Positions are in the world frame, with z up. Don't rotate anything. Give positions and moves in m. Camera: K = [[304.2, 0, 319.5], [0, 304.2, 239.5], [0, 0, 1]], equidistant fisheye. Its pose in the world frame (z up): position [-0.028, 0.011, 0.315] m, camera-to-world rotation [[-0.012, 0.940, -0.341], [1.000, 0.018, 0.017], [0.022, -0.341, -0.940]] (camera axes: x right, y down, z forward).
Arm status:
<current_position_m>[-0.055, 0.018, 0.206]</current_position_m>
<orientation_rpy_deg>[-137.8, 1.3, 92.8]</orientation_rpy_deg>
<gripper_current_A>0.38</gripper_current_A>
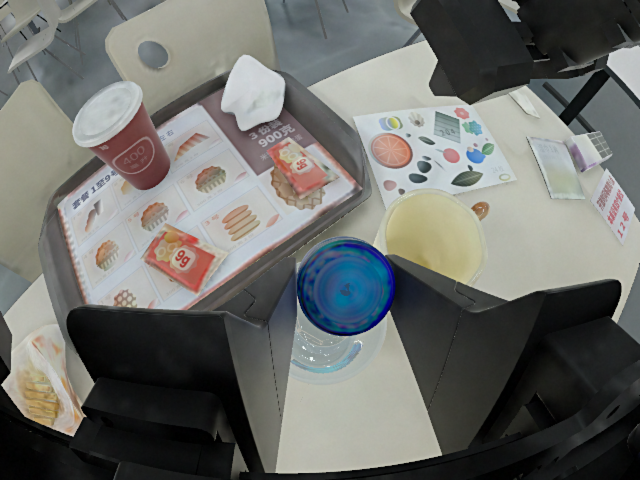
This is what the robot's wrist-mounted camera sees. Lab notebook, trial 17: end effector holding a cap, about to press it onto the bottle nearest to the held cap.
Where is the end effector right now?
[-0.055, 0.018, 0.206]
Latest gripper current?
0.38 A
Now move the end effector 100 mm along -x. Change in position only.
[-0.100, 0.000, 0.000]
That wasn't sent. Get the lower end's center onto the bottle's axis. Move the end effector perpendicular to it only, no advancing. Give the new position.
[-0.046, 0.013, 0.206]
